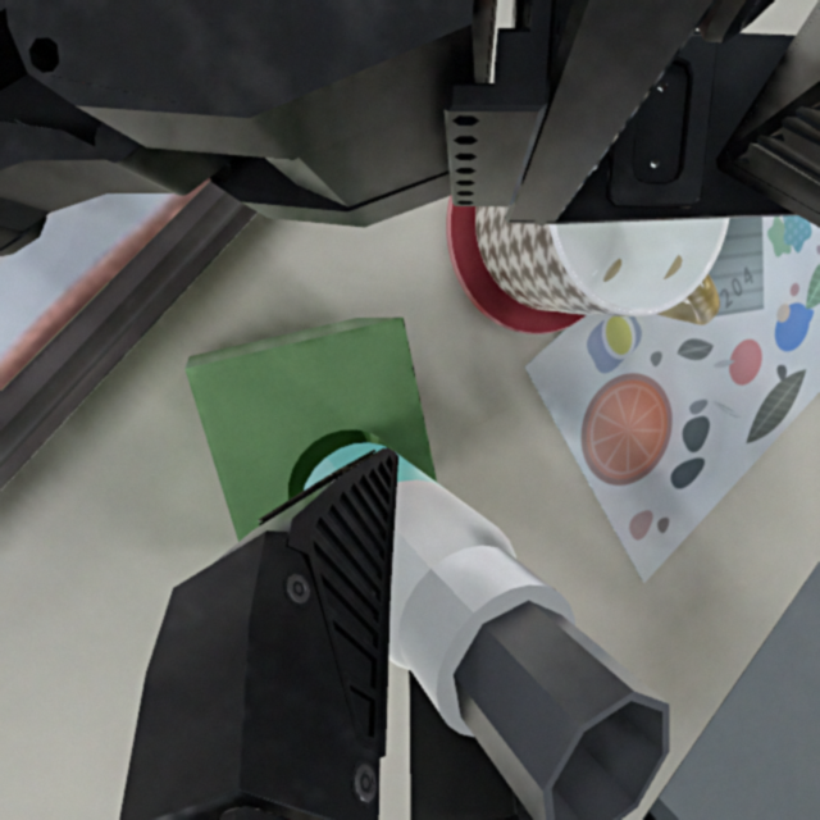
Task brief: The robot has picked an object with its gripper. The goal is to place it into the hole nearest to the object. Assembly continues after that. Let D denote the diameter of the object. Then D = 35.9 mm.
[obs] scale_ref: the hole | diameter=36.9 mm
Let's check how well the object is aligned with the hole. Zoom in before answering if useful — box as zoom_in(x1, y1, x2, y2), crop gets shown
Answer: zoom_in(130, 300, 590, 760)
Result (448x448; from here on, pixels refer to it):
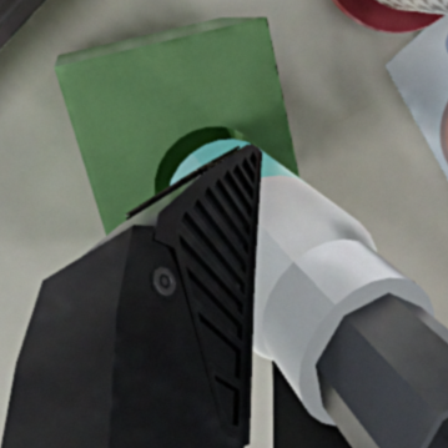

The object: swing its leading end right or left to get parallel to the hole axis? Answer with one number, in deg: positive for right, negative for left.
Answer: +5

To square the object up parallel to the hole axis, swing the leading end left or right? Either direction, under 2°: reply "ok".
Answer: Right

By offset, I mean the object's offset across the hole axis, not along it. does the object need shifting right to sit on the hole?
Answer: no

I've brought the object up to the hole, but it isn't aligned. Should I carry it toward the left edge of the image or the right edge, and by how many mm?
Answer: The left edge, 1 mm

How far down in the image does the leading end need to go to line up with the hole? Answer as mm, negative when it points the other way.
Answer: -2

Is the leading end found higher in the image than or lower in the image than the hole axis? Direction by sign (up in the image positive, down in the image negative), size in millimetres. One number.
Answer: -2

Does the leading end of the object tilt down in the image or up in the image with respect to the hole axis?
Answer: Up

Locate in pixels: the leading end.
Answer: x=221, y=192

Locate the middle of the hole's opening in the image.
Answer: x=212, y=182

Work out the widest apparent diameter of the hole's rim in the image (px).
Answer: 117 px

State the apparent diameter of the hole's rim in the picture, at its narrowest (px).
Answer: 106 px

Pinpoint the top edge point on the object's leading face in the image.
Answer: x=222, y=139

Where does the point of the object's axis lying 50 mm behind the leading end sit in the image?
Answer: x=297, y=273

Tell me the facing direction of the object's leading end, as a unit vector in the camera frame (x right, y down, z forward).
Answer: [-0.44, -0.23, 0.87]

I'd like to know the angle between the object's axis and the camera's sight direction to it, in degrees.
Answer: 31°

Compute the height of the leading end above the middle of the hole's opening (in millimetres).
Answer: 5 mm

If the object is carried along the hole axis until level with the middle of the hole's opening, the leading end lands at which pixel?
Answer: x=216, y=187
